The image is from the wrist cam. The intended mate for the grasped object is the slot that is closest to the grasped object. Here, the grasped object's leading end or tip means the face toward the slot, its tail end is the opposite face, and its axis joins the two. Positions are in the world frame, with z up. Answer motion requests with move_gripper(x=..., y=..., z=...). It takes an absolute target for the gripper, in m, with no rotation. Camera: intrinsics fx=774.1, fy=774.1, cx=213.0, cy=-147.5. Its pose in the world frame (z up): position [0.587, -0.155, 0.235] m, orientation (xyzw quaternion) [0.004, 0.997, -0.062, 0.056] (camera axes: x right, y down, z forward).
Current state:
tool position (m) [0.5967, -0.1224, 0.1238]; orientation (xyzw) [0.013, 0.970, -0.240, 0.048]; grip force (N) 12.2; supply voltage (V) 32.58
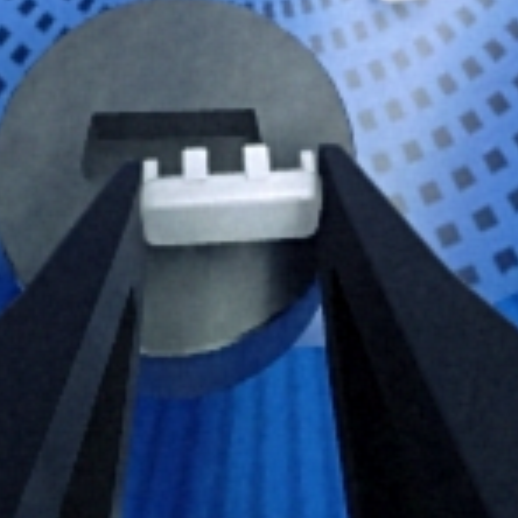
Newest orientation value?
[0.013, 0.970, -0.240, 0.048]
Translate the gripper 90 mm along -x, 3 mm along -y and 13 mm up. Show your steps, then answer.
Now at [0.5967, -0.1224, 0.1238]
Move by [-0.0900, -0.0030, 0.0130]
x: 0.5967 - 0.0900 = 0.5067
y: -0.1224 - 0.0030 = -0.1254
z: 0.1238 + 0.0130 = 0.1368
Answer: move_gripper(x=0.5067, y=-0.1254, z=0.1368)
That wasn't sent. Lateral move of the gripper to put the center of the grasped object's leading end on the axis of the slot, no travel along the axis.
move_gripper(x=0.6063, y=-0.1323, z=0.1167)
